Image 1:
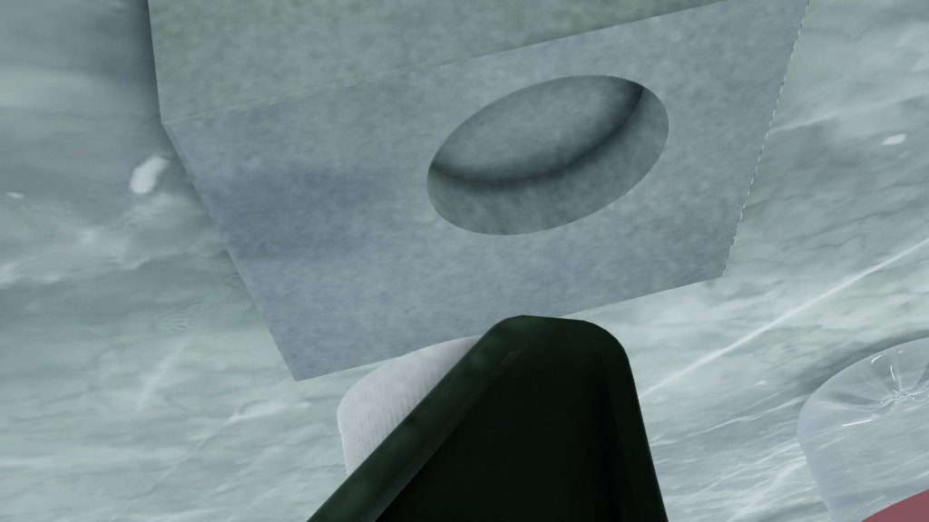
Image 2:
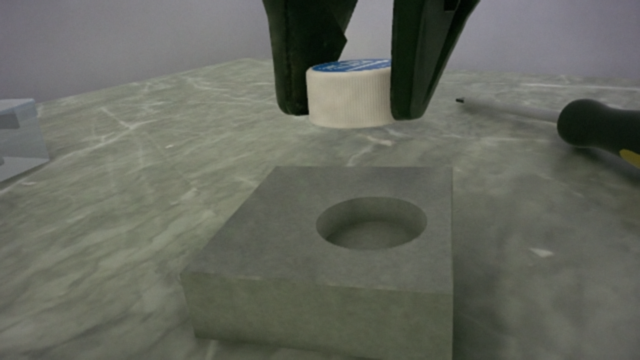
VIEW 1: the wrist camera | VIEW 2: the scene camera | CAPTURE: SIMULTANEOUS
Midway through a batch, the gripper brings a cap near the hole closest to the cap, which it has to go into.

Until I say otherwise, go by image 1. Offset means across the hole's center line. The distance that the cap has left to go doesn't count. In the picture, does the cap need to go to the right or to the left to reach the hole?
It needs to go to the right.
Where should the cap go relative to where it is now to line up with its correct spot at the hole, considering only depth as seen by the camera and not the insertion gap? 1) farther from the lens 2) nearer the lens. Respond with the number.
2
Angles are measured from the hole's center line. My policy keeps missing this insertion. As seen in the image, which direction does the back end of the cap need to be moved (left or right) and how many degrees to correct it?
Right, 2.4 degrees
